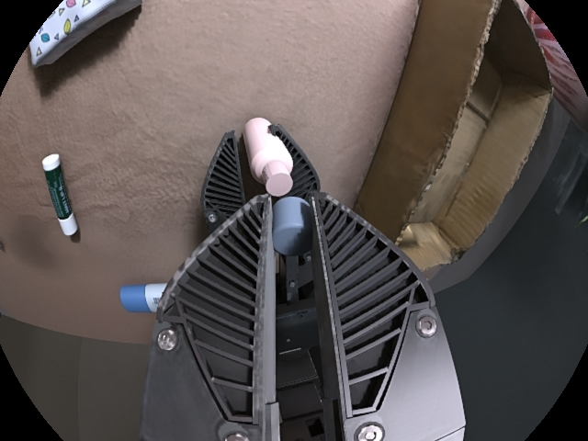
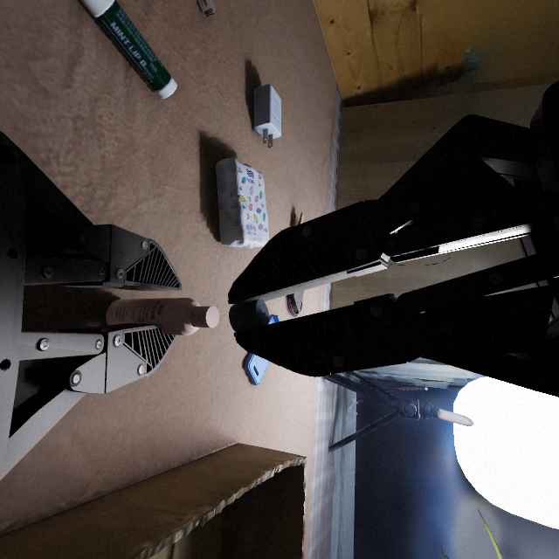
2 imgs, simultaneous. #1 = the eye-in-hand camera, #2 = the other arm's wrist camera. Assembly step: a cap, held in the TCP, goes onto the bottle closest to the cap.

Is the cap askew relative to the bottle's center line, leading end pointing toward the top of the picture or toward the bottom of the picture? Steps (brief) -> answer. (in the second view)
Leading end at [236, 319]
10 mm back along its center line: [253, 314]
If it were straight, that would be at [254, 319]
The difference has a component of 4.6 px toward the top of the picture
At about 2.06 px/mm, that's 4.6 / 2.06 = 2.2 mm
Its back end leans asin(2.2 / 10) = 13° that way, so its leading end points toward the bottom of the picture
So: Down

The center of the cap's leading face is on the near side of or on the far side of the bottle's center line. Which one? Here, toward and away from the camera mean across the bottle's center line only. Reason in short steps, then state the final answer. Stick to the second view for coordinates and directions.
The second view: leading end at [236, 319], bottle at [212, 316]
The first view: leading end at [291, 212], bottle at [279, 185]
Let g be the gap along the axis, d the offset away from the second view's camera, and s the offset downward in the second view
s ≈ 1.0 mm
In the second view it looks 11.8 mm out along the axis: 0.79 g + 0.61 d = 11.8
In the first view it looks 10.9 mm out along the axis: 0.58 g - 0.78 d + 0.26 s = 10.9
Solving: g = 16.2 mm, d = -1.6 mm
So: Near side

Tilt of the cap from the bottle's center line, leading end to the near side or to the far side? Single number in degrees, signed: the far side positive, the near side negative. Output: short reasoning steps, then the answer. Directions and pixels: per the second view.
Leading end at [236, 319]
10 mm back along its center line: [253, 314]
If it were straight, that would be at [254, 319]
The difference has a component of 0.2 px to the far side
At about 1.03 px/mm, that's 0.2 / 1.03 = 0.2 mm
Its back end leans asin(0.2 / 10) = 1° that way, so its leading end points to the near side
So: -1
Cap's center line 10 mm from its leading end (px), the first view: [292, 231]
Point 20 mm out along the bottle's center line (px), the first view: [291, 215]
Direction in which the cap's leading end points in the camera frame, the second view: [-0.89, 0.26, 0.37]
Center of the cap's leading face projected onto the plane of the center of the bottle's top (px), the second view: [210, 318]
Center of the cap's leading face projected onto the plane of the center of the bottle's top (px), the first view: [281, 188]

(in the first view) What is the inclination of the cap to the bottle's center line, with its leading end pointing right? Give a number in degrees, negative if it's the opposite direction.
12

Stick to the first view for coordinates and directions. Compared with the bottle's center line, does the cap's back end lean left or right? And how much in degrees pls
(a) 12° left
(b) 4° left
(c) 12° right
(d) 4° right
a

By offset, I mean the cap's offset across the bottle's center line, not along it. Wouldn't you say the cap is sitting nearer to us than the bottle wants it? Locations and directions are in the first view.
No

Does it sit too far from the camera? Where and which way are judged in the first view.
Yes.
